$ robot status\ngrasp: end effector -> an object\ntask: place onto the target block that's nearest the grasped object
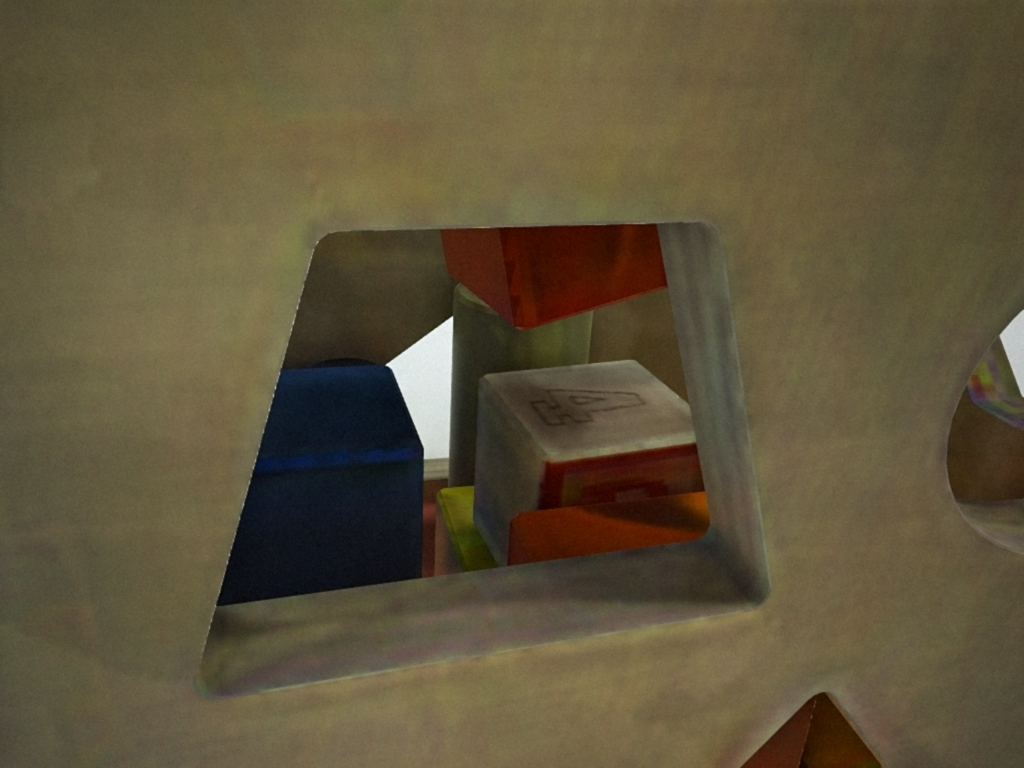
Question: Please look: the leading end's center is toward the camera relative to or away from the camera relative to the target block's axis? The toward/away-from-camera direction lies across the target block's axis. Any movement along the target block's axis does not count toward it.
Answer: away

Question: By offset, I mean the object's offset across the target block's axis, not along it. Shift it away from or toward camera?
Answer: Toward

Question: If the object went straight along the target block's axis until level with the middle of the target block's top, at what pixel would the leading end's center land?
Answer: (559, 397)

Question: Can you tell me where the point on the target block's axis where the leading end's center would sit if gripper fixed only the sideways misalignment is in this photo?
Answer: (574, 282)

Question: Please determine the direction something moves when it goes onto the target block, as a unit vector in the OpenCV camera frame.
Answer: [-0.06, 0.91, 0.41]

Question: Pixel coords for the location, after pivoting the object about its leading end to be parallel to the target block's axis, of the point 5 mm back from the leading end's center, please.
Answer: (573, 242)

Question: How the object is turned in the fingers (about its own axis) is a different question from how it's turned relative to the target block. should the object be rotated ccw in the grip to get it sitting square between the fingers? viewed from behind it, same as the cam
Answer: no

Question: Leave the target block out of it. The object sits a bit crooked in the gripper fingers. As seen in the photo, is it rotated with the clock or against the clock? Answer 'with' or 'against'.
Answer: against

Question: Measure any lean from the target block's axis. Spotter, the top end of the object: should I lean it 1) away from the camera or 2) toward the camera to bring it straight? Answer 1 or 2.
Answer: 1

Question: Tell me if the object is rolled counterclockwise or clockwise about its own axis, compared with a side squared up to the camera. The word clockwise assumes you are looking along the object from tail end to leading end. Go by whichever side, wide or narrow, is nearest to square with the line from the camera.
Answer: counterclockwise

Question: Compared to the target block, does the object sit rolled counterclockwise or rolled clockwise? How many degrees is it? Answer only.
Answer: counterclockwise, 2.3°

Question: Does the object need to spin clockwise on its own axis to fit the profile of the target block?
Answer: yes

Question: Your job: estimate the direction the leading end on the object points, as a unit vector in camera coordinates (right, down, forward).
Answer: [0.14, 0.88, 0.45]

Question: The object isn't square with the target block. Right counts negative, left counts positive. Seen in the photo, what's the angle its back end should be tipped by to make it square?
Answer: -11.2°

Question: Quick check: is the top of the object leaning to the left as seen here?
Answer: Yes.

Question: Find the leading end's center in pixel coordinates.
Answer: (570, 276)

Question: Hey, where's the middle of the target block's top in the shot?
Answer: (563, 405)

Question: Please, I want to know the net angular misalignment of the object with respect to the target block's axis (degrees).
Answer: 11.8°
